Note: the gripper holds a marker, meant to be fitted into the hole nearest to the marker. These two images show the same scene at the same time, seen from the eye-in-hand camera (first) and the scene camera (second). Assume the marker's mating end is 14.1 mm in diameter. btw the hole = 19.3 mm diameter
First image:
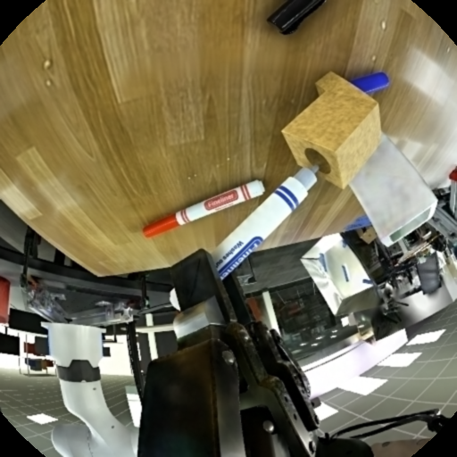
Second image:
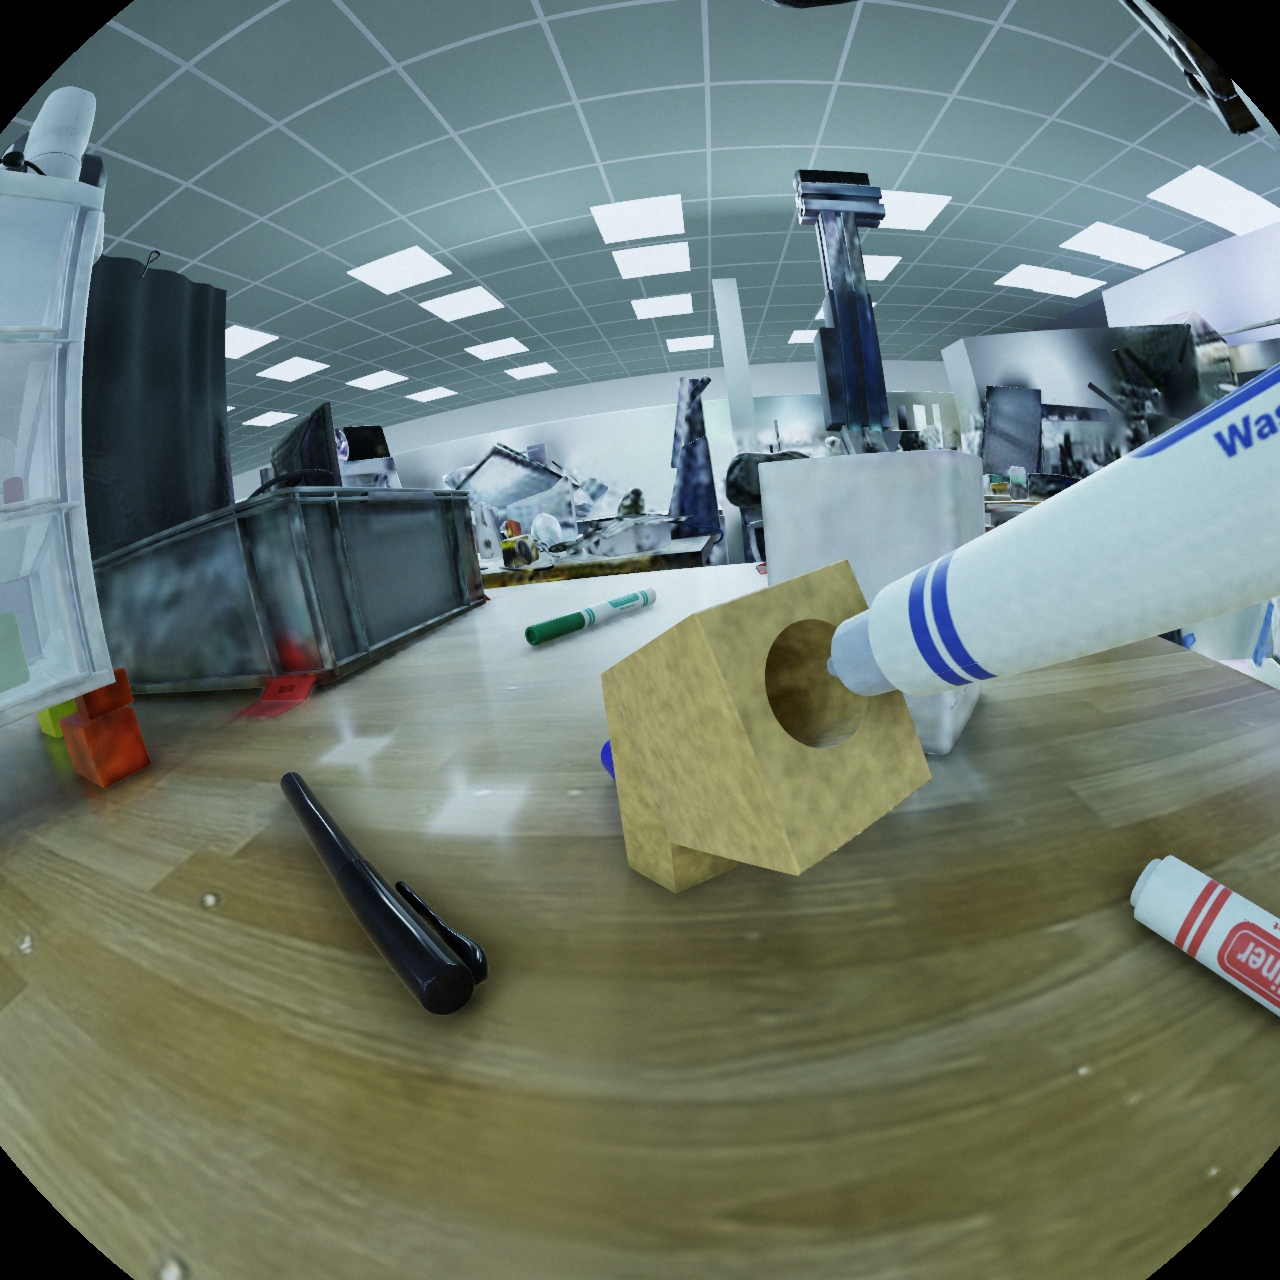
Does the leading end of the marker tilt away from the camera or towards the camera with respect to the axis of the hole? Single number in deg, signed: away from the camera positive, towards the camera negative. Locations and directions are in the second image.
+3
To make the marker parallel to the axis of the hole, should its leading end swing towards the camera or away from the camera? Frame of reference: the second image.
towards
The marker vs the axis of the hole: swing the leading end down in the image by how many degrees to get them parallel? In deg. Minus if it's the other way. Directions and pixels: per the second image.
-1
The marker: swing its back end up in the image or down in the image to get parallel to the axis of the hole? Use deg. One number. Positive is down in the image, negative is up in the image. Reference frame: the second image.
+1
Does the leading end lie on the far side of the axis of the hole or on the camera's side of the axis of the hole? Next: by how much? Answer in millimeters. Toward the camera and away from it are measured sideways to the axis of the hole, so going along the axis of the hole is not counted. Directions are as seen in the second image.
1.1 mm to the far side
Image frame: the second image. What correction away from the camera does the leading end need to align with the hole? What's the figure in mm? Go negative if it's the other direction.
-1.1
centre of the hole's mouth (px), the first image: [317, 161]
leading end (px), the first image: [317, 166]
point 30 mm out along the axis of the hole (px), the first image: [282, 197]
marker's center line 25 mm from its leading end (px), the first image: [289, 195]
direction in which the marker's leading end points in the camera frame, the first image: [0.71, -0.70, -0.04]
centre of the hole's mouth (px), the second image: [820, 682]
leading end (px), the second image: [831, 667]
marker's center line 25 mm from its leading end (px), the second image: [954, 622]
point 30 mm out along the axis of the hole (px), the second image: [981, 635]
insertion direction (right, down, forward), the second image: [-0.32, 0.22, 0.92]
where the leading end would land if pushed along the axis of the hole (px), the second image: [822, 670]
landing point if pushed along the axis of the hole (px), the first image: [319, 163]
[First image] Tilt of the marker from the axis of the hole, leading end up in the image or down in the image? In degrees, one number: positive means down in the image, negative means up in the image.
0
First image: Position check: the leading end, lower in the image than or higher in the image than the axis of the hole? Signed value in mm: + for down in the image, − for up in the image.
+2.0
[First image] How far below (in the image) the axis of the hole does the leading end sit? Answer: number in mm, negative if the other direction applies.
+2.0
